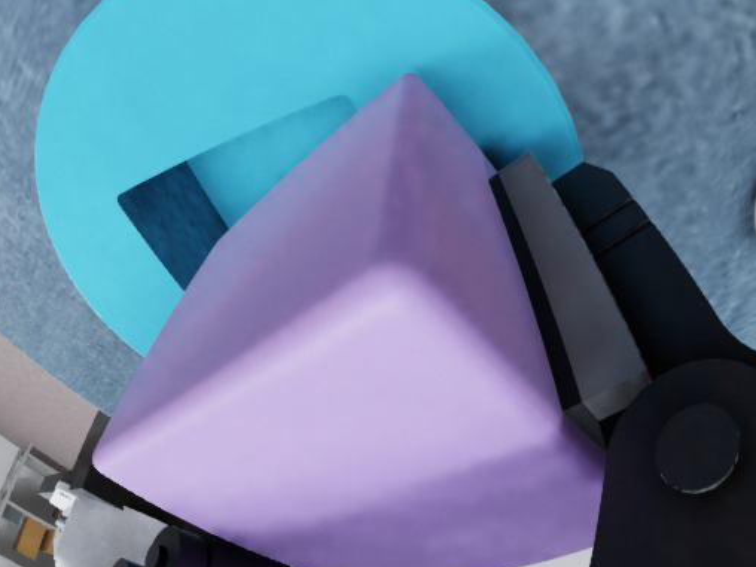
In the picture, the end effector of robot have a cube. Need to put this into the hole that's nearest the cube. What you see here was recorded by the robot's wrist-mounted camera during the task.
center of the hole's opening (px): [281, 264]
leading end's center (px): [398, 260]
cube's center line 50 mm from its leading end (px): [375, 527]
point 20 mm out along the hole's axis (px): [258, 336]
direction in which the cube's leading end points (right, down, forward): [0.09, -0.56, 0.82]
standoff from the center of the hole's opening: 4.4 mm
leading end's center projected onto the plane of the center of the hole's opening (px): [398, 246]
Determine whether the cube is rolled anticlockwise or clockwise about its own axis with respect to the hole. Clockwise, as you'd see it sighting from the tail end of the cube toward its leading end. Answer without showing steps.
anticlockwise
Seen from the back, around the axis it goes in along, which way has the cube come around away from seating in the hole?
Counterclockwise
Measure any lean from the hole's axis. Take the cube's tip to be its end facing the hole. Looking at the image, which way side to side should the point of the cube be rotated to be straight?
Left
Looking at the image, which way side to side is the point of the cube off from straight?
Right
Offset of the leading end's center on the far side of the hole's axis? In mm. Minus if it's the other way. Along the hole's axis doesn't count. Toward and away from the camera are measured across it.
-10.2
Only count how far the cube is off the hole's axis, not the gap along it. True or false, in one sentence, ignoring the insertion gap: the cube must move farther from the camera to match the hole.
True, it must move farther from the camera.
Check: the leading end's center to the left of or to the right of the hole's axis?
right
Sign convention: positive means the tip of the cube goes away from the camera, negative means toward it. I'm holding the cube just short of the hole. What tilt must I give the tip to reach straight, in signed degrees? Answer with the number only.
-3
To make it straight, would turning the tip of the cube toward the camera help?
Yes
